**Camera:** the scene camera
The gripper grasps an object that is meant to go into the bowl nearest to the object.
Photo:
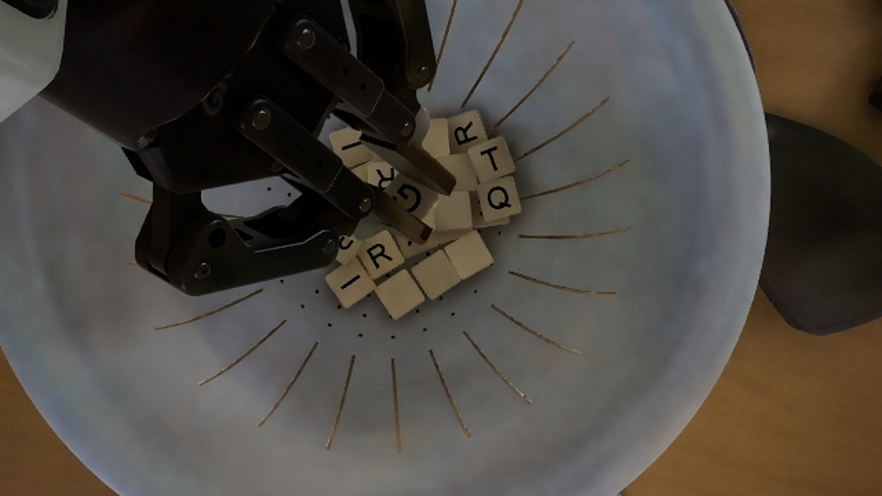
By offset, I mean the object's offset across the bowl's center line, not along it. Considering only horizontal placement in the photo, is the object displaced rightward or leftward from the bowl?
It's displaced rightward.

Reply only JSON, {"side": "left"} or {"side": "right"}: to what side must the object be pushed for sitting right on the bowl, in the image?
{"side": "left"}

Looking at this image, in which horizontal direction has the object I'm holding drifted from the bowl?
To the right.

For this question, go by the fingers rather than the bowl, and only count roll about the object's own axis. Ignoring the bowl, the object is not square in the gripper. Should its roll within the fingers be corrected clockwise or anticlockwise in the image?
Anticlockwise

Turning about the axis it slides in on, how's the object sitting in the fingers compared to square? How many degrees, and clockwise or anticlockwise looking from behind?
12 degrees clockwise

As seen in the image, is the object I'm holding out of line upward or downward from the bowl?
downward

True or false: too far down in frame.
True

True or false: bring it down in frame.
False
